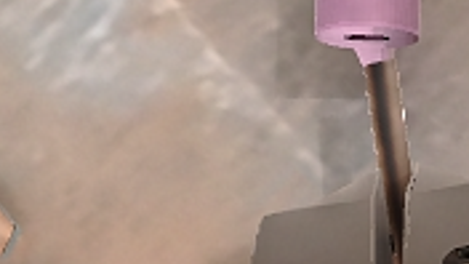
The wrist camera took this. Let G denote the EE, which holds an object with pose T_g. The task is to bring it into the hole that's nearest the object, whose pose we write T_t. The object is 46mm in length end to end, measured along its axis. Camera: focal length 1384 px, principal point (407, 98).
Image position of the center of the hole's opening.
(367, 38)
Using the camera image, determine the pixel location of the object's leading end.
(379, 62)
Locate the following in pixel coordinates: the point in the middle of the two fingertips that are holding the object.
(397, 175)
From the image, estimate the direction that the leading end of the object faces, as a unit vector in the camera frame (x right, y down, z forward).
[-0.16, -0.97, 0.20]
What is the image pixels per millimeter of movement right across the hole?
7.3
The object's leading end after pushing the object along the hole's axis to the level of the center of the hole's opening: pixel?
(380, 38)
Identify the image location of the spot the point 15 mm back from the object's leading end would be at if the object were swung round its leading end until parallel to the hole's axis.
(377, 171)
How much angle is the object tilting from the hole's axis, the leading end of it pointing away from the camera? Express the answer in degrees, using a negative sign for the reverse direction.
2
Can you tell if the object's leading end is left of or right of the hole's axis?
right
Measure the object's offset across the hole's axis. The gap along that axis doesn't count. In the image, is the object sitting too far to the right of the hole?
Yes
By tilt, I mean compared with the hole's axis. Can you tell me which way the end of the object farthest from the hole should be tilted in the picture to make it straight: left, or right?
Left
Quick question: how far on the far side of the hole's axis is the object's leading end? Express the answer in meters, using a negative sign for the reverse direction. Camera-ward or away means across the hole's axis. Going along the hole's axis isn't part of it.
0.000
